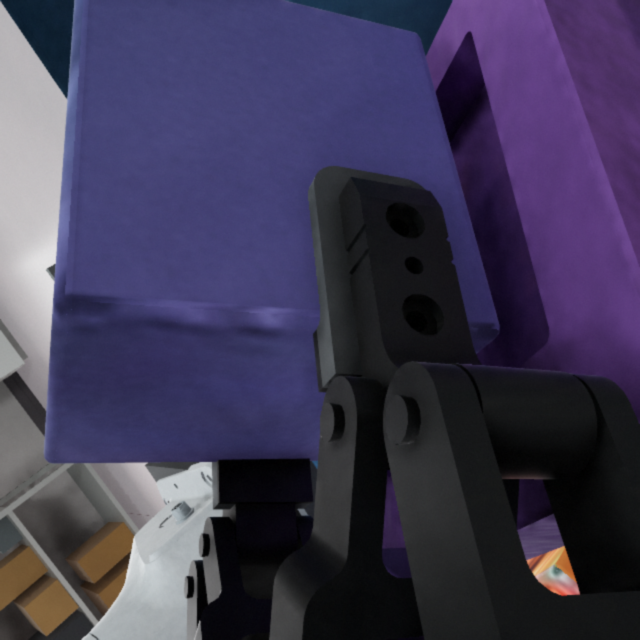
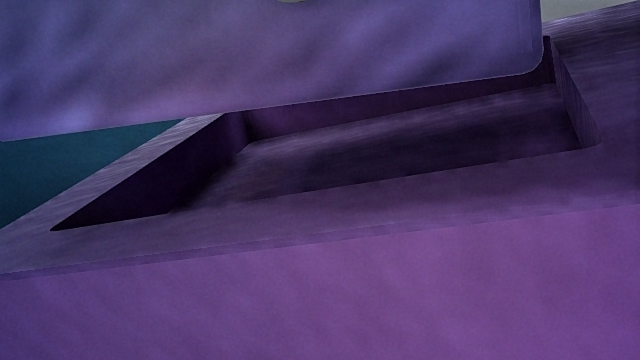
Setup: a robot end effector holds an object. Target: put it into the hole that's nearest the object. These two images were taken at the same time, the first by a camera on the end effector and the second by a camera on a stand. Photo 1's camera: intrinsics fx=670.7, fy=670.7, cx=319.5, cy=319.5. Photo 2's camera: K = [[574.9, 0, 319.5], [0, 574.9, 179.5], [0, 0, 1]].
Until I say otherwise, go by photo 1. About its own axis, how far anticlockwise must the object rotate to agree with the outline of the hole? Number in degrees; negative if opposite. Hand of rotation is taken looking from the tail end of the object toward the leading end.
1
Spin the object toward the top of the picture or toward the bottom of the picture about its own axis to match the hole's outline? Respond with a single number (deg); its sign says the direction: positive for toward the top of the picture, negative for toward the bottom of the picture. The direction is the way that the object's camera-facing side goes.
1
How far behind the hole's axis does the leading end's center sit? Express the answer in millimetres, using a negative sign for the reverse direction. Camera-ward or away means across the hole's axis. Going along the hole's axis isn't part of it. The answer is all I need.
4.5
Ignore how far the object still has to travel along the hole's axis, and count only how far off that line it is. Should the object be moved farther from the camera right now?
No
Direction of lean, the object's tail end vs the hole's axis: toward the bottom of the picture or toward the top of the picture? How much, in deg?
down, 1°
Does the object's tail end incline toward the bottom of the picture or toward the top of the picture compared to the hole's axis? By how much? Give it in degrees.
down, 1°
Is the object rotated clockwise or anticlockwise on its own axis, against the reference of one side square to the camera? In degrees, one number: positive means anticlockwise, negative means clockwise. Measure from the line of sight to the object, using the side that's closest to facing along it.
35
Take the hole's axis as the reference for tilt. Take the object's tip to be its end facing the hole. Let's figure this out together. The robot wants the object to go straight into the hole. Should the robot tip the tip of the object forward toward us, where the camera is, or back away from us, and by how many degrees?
Forward toward us, 6 degrees.
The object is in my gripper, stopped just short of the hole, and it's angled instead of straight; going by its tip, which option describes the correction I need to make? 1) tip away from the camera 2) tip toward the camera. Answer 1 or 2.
2
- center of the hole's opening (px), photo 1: x=425, y=269
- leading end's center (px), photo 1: x=383, y=263
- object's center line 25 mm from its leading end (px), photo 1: x=280, y=252
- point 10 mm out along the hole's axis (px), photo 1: x=384, y=264
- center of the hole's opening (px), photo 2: x=342, y=115
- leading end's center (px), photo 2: x=309, y=75
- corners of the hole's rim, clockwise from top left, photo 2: x=43, y=233, x=239, y=103, x=548, y=34, x=607, y=144
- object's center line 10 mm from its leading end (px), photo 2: x=299, y=16
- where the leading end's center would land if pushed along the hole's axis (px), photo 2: x=323, y=123
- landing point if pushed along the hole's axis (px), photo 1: x=417, y=267
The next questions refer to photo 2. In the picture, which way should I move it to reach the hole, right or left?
right
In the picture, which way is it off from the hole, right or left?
left
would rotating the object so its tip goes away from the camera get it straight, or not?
yes
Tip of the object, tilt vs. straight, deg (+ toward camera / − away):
3°
